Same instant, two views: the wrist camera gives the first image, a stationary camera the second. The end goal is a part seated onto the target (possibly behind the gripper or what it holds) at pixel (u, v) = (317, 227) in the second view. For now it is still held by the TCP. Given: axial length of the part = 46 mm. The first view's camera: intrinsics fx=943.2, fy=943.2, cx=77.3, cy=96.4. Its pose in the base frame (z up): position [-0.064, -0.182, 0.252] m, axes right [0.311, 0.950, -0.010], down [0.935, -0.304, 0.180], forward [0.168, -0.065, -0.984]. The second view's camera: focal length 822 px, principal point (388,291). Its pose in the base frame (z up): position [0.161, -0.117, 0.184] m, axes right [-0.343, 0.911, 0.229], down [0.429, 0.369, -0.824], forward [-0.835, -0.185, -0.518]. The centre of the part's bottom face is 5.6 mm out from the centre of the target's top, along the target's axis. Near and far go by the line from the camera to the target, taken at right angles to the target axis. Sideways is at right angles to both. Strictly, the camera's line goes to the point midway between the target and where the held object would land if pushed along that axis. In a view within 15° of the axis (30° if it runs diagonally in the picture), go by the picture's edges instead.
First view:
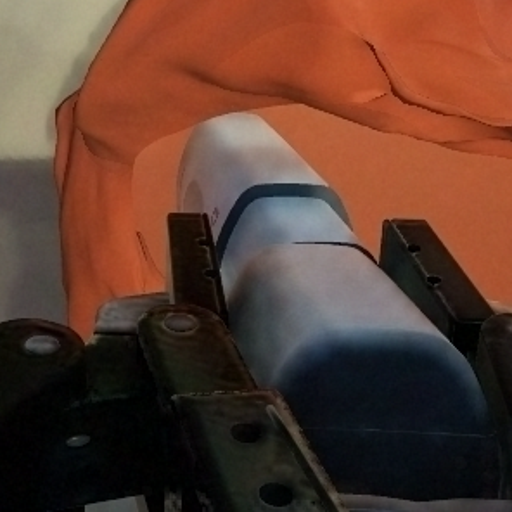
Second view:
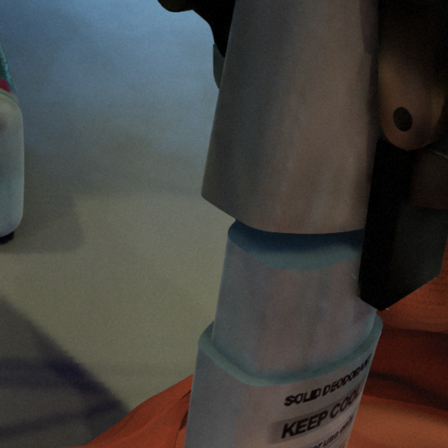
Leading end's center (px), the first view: (303,377)
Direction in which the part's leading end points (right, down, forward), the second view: [-0.26, 0.87, 0.42]
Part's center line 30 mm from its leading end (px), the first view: (345,462)
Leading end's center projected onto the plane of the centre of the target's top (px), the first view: (296,361)
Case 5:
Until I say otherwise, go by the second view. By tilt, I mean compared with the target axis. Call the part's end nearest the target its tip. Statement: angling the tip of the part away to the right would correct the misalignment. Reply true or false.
true
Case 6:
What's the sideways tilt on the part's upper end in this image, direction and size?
Right, 2°
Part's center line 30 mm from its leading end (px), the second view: (340,54)
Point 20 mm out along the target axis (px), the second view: (336,140)
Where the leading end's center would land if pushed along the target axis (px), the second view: (301,222)
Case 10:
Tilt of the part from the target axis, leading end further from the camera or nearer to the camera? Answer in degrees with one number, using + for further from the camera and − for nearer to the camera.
-6
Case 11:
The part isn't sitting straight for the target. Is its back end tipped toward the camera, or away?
Away
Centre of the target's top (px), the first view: (315,353)
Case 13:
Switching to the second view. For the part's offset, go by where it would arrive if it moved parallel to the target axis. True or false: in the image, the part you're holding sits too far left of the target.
True
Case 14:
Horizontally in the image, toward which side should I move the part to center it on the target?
The right.
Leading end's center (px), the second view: (306,198)
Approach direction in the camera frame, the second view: [-0.23, 0.82, 0.52]
